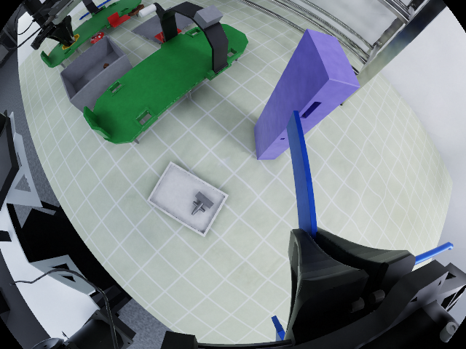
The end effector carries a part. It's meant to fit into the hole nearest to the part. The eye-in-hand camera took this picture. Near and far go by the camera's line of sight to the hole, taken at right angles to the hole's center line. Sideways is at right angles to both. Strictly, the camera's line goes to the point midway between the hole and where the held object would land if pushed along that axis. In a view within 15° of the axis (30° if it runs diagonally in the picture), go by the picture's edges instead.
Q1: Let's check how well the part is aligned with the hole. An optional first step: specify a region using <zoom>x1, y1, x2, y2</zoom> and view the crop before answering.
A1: <zoom>180, 70, 360, 250</zoom>
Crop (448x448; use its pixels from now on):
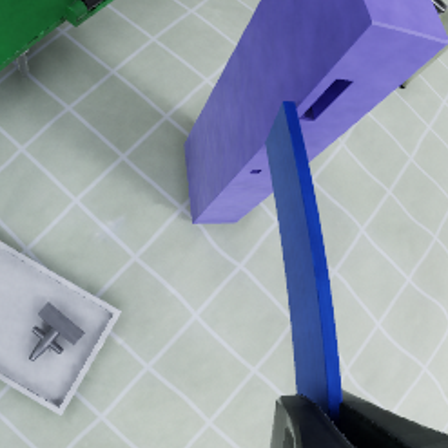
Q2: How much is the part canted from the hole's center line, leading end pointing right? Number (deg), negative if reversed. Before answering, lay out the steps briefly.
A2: Leading end at (278, 123)
50 mm back along its center line: (305, 274)
If it were straight, that would be at (303, 279)
The difference has a component of 3.8 px right
At about 3.46 px/mm, that's 3.8 / 3.46 = 1.1 mm
Its back end leans asin(1.1 / 50) = 1° that way, so its leading end points left
So: -1
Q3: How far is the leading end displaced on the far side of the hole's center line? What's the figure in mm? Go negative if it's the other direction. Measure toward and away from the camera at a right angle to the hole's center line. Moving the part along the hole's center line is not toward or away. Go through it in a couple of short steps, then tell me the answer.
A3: Leading end at (278, 123), hole at (324, 101)
Gap along the axis ≈ 2.6 mm
Pushed straight in, it lands at (277, 115)
Its miss has a component of 5.7 px away from the camera
Scale that way ≈ 1.43 px/mm
Offset = 5.7 / 1.43 = 4.0 mm
So: 4.0
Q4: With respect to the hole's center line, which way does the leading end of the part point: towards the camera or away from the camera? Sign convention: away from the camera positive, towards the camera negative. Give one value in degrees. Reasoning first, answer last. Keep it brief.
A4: If it were straight, the part would be seen about 64° from end-on
It's seen about 57° from end-on
Its back end leans 64 - 57 = 7° towards the camera, so its leading end points away from the camera
So: 7
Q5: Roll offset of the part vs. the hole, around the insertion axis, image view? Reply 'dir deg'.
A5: ccw 8
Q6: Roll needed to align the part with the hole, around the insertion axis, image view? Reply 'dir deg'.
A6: cw 8
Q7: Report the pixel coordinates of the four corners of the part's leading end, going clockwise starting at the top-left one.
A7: (282, 100), (294, 100), (275, 142), (264, 142)
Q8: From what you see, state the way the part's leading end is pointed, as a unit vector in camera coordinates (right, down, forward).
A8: [-0.03, -0.95, 0.31]
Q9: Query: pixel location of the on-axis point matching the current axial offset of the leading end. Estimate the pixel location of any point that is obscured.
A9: (326, 108)
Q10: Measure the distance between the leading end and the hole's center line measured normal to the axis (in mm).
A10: 16.2 mm
